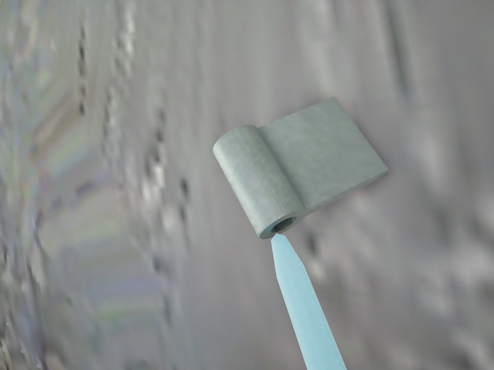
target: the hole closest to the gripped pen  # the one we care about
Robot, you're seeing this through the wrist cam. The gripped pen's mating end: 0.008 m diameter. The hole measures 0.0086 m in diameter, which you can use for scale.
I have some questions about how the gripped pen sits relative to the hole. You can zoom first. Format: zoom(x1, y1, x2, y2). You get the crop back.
zoom(210, 210, 360, 360)
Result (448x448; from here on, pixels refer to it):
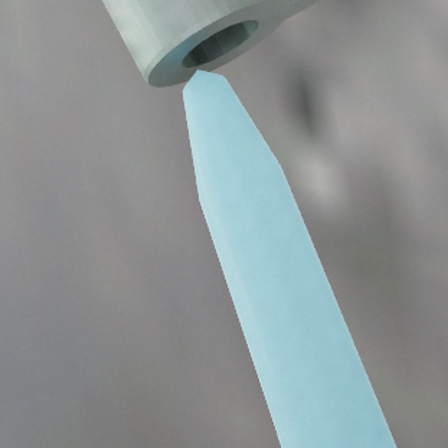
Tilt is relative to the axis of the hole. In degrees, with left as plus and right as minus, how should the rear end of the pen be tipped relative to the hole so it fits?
-7°
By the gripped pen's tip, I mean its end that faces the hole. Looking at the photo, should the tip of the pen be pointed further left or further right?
It should be pointed further left.
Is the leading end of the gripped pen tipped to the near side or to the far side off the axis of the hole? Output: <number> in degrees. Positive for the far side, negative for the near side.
17
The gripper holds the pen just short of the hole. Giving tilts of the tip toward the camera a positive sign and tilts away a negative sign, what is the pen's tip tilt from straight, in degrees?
-17°
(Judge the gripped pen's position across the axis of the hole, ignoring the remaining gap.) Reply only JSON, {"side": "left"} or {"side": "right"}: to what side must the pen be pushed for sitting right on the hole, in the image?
{"side": "right"}
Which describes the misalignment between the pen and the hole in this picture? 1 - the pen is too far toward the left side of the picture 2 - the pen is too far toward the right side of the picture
1
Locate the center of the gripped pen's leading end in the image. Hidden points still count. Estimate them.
(197, 69)
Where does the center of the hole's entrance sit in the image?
(220, 44)
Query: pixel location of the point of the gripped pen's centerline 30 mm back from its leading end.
(307, 364)
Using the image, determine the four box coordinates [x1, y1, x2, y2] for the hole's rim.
[181, 19, 258, 67]
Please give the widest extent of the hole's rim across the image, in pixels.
87 px
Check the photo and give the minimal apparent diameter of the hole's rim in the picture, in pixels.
23 px
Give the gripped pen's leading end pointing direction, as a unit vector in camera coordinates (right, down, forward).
[-0.25, -0.73, 0.63]
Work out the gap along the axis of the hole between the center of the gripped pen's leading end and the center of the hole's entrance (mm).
1.1 mm
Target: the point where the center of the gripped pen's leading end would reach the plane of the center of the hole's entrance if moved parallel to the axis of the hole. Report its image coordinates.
(192, 59)
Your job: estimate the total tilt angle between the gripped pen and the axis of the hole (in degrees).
19°
